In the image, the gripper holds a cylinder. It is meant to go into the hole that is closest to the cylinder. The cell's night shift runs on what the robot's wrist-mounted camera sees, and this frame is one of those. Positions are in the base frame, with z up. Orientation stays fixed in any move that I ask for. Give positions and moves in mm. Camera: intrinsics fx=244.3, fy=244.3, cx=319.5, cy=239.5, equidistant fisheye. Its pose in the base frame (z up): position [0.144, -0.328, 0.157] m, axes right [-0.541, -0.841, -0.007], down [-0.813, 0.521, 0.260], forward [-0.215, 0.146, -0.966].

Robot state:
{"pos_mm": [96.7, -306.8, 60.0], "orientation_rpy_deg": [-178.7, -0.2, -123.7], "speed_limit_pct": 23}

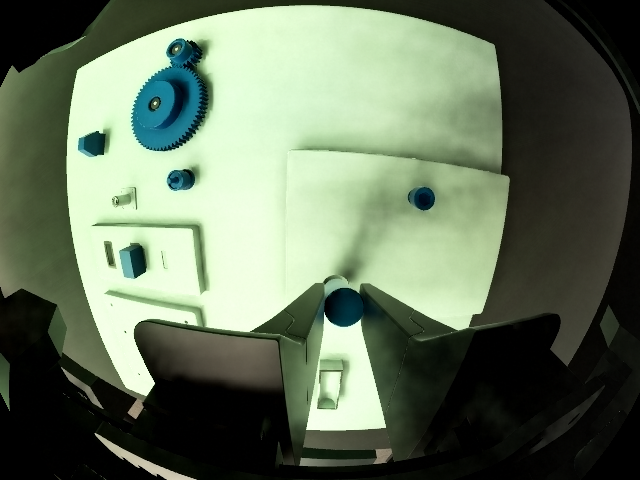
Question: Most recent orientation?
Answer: [-178.7, -0.2, -123.7]
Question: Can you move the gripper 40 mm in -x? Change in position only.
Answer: [-40.0, 0.0, 0.0]
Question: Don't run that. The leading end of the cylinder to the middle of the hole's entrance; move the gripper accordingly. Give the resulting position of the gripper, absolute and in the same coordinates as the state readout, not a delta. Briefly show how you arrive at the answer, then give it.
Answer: Now at [96.7, -306.8, 60.0]
Move by [-0.8, 0.8, -8.6]
x: 96.7 - 0.8 = 95.9
y: -306.8 + 0.8 = -306.0
z: 60.0 - 8.6 = 51.4
Answer: [95.9, -306.0, 51.4]
